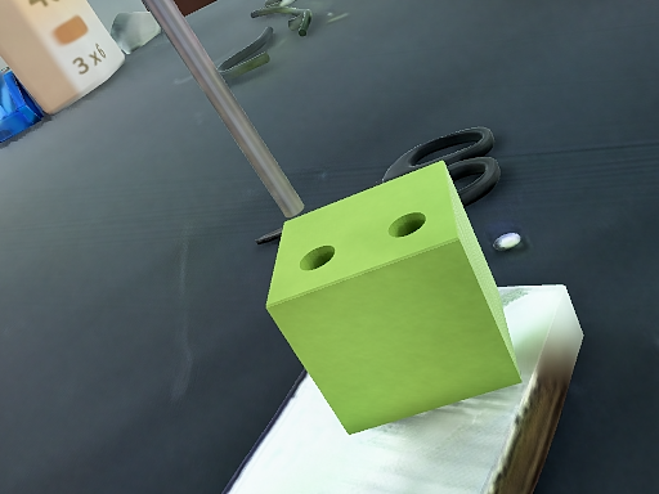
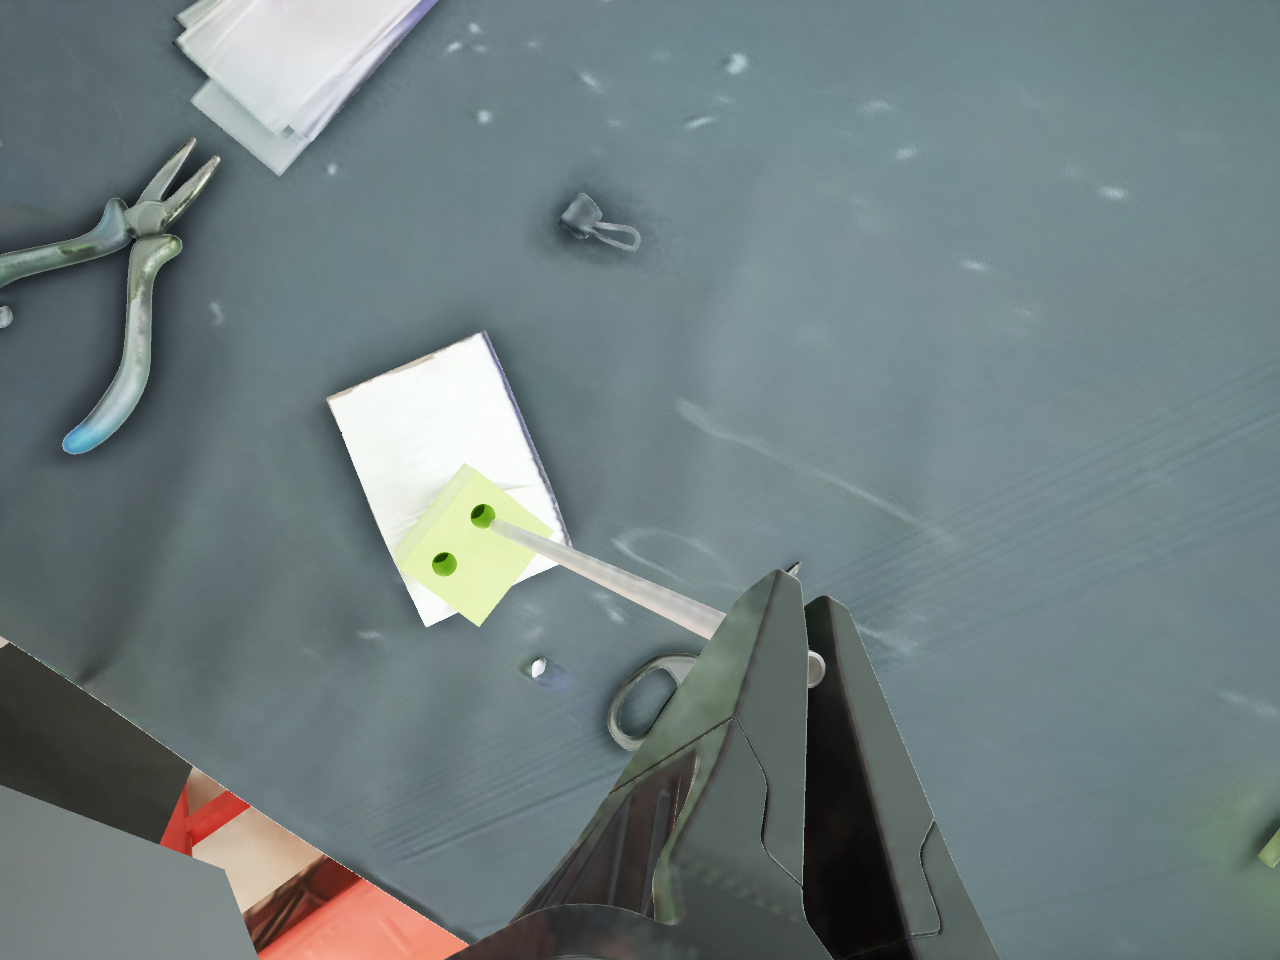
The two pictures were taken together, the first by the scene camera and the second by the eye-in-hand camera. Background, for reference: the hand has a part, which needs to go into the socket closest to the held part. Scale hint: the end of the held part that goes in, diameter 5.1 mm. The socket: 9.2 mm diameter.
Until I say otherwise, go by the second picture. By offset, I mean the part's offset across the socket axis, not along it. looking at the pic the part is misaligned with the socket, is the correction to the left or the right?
to the left
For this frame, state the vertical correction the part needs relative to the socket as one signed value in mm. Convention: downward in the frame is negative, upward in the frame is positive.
+2.2 mm
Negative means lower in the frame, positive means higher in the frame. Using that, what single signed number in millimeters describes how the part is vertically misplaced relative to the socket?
-2.2 mm
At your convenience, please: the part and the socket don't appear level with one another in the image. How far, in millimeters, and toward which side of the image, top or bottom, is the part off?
Toward the bottom, 2.2 mm
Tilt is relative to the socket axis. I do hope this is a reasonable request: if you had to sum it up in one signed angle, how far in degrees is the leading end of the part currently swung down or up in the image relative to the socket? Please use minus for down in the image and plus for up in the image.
-2°
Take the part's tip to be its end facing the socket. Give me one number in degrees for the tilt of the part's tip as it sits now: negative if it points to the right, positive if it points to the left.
+3°
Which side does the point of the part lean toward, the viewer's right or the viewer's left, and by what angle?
The viewer's left, 3°
